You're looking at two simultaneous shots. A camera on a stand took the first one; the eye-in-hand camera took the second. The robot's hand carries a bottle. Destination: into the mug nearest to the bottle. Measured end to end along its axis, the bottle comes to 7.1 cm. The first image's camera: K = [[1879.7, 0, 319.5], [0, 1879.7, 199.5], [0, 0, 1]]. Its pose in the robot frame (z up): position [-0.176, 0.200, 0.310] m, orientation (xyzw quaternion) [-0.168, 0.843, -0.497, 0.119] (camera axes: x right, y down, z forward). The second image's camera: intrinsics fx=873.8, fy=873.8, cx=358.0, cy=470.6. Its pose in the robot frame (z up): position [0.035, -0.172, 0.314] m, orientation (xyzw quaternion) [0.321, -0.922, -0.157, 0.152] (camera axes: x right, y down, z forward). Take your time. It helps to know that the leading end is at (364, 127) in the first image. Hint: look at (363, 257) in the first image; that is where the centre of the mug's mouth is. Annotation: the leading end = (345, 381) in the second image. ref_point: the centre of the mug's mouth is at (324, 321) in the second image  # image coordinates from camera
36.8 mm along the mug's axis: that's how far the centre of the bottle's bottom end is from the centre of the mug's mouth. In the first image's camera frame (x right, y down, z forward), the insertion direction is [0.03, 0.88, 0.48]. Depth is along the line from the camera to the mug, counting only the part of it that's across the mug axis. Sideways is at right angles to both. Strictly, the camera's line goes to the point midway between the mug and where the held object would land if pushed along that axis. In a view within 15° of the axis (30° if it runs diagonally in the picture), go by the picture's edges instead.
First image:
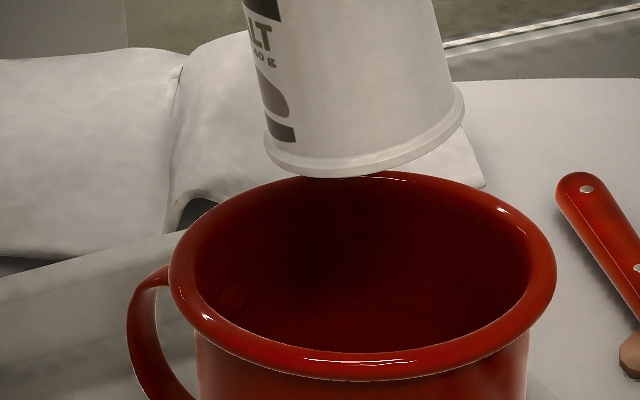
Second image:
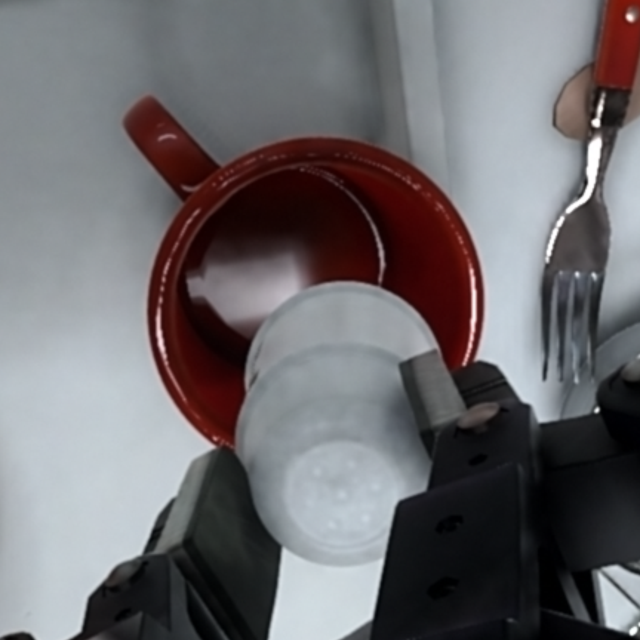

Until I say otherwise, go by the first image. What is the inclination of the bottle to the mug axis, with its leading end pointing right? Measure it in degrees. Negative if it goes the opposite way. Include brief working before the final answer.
Leading end at (364, 127)
20 mm back along its center line: (346, 47)
If it were straight, that would be at (362, 45)
The difference has a component of 16.3 px left
At about 4.57 px/mm, that's 16.3 / 4.57 = 3.6 mm
Its back end leans asin(3.6 / 20) = 10° that way, so its leading end points right
Final answer: 10

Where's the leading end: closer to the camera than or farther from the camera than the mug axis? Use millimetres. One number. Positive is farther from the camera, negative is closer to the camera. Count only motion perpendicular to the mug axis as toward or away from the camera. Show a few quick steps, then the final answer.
The first image: leading end at (364, 127), mug at (363, 257)
The second image: leading end at (345, 381), mug at (324, 321)
Let g be the gap along the axis, d the offset away from the first image's camera, and s the offset to the right in the first image
s ≈ 1.0 mm
In the first image it looks 29.0 mm out along the axis: 0.86 g + 0.51 d = 29.0
In the second image it looks 14.0 mm out along the axis: 0.27 g - 0.65 d + 0.71 s = 14.0
Solving: g = 36.8 mm, d = -5.2 mm
Final answer: -5.2
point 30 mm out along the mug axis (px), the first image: (360, 143)
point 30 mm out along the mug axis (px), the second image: (342, 350)
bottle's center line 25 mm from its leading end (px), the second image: (344, 411)
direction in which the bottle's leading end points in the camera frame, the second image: [-0.01, -0.35, 0.94]
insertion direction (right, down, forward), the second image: [-0.18, -0.39, 0.90]
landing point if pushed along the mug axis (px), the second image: (322, 341)
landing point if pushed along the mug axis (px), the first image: (368, 268)

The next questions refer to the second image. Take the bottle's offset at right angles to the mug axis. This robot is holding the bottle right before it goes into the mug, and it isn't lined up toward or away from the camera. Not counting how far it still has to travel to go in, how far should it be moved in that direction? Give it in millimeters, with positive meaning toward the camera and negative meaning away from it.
+4.4 mm
